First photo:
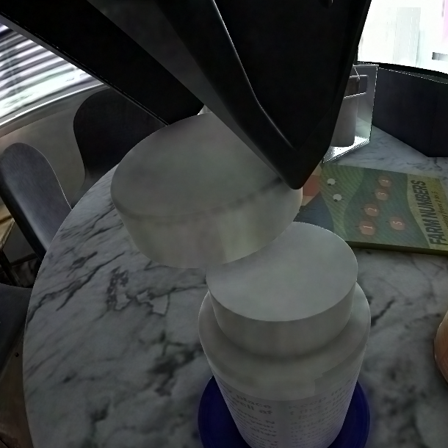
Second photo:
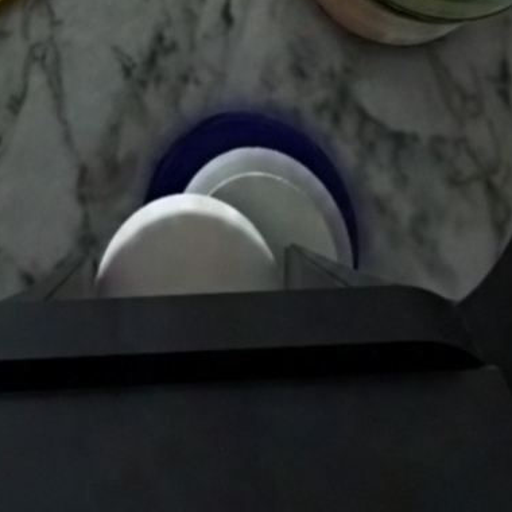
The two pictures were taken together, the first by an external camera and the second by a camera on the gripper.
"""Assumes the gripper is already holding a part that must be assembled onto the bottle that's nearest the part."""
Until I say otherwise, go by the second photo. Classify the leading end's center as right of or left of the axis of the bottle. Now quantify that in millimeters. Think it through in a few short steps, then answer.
Leading end at (188, 304), bottle at (261, 263)
Gap along the axis ≈ 14.6 mm
Pushed straight on, it lands at (192, 291)
Its miss has a component of 70.3 px left
Scale that way ≈ 3.8 px/mm
Offset = 70.3 / 3.8 = 18.5 mm
=> left, 18.5 mm
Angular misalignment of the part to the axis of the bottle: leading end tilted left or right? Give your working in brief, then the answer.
Leading end at (188, 304)
10 mm back along its center line: (191, 324)
If it were straight, that would be at (185, 315)
The difference has a component of 5.5 px right
At about 4.42 px/mm, that's 5.5 / 4.42 = 1.2 mm
Its back end leans asin(1.2 / 10) = 7° that way, so its leading end points left
=> left
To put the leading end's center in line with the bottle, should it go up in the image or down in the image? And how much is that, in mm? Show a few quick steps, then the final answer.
Leading end at (188, 304), bottle at (261, 263)
Gap along the axis ≈ 14.6 mm
Pushed straight on, it lands at (192, 291)
Its miss has a component of 29.9 px down in the image
Scale that way ≈ 4.72 px/mm
Offset = 29.9 / 4.72 = 6.3 mm
=> up, 6.3 mm
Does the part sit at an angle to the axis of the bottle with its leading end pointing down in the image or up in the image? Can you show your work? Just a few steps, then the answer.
Leading end at (188, 304)
10 mm back along its center line: (191, 324)
If it were straight, that would be at (185, 315)
The difference has a component of 9.2 px down in the image
At about 5.67 px/mm, that's 9.2 / 5.67 = 1.6 mm
Its back end leans asin(1.6 / 10) = 9° that way, so its leading end points up in the image
=> up
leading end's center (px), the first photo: (213, 199)
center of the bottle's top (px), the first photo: (281, 262)
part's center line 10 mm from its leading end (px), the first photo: (205, 168)
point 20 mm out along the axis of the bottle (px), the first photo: (278, 193)
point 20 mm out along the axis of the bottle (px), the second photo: (265, 278)
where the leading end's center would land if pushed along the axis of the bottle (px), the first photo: (221, 243)
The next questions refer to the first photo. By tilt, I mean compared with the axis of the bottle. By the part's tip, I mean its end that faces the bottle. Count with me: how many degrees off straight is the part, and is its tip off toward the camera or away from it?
11 degrees, away from the camera.
